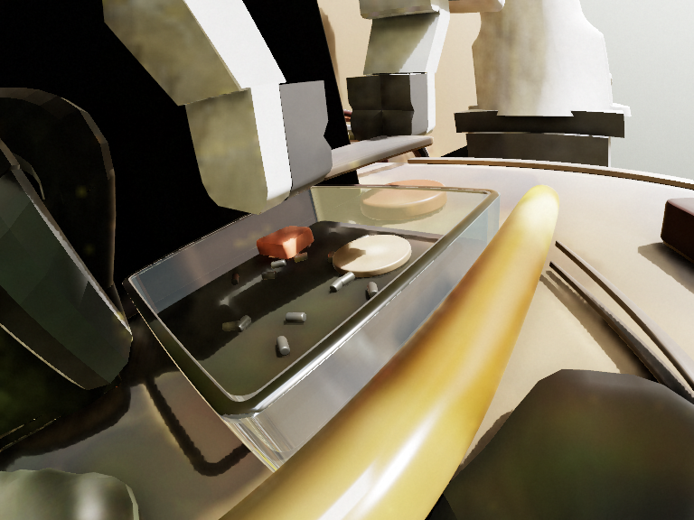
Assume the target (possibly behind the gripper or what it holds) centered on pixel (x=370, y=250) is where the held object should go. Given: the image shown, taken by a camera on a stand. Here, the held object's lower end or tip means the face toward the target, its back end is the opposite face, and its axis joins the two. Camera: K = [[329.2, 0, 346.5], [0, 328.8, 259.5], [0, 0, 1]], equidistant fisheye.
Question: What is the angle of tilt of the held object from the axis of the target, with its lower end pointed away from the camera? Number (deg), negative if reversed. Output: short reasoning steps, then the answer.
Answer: If it were straight, the held object would be seen about 81° from end-on
It's seen about 79° from end-on
Its back end leans 81 - 79 = 2° toward the camera, so its lower end points away from the camera
Final answer: 2
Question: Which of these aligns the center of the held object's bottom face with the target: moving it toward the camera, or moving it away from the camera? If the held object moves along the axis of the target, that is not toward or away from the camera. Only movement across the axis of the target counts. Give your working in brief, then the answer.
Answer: Lower end at (361, 158), target at (370, 250)
Gap along the axis ≈ 24.1 mm
Pushed straight on, it lands at (381, 260)
Its miss has a component of 11.6 px toward the camera
Scale that way ≈ 1.8 px/mm
Offset = 11.6 / 1.8 = 6.4 mm
Final answer: Away
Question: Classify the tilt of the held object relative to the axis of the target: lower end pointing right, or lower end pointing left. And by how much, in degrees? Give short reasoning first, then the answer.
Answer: Lower end at (361, 158)
10 mm back along its center line: (353, 110)
If it were straight, that would be at (351, 111)
The difference has a component of 2.0 px right
At about 4.99 px/mm, that's 2.0 / 4.99 = 0.4 mm
Its back end leans asin(0.4 / 10) = 2° that way, so its lower end points left
Final answer: Left, 2°
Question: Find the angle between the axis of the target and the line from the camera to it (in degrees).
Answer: 65°
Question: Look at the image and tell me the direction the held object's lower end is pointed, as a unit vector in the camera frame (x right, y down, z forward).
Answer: [0.17, 0.87, 0.47]
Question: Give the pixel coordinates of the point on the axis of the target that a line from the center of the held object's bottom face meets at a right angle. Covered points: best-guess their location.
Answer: (351, 155)
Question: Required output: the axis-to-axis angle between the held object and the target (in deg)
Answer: 3°
